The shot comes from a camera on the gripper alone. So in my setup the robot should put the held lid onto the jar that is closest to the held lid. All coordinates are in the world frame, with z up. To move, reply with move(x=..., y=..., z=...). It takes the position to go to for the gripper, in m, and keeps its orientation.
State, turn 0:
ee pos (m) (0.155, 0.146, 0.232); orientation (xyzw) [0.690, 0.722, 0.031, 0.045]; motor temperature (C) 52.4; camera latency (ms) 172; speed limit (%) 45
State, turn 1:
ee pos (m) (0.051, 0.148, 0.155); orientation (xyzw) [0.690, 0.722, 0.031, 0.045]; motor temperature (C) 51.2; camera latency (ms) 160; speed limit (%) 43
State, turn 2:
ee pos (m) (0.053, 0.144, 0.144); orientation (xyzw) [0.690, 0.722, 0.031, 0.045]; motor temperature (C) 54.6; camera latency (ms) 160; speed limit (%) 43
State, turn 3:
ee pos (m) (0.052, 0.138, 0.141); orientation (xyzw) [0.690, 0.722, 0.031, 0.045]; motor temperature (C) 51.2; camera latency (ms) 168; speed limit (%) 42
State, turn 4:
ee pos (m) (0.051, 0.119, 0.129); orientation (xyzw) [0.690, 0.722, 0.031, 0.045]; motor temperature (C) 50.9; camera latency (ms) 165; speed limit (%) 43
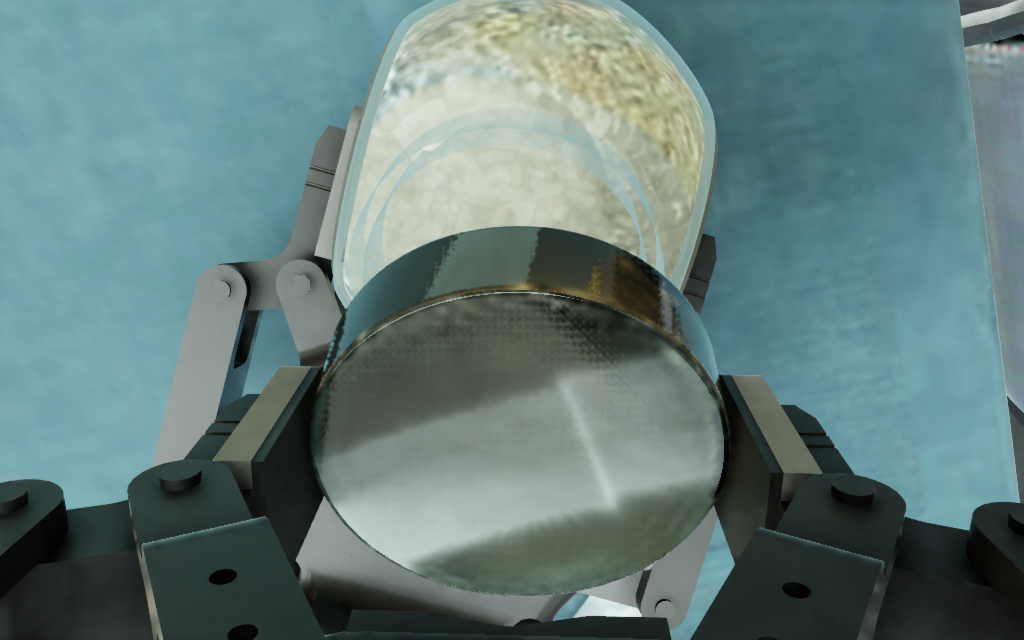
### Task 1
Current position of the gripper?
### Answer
(0.051, 0.119, 0.129)

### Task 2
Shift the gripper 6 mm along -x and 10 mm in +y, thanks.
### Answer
move(x=0.045, y=0.129, z=0.129)

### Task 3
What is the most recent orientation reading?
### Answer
[0.690, 0.722, 0.031, 0.045]
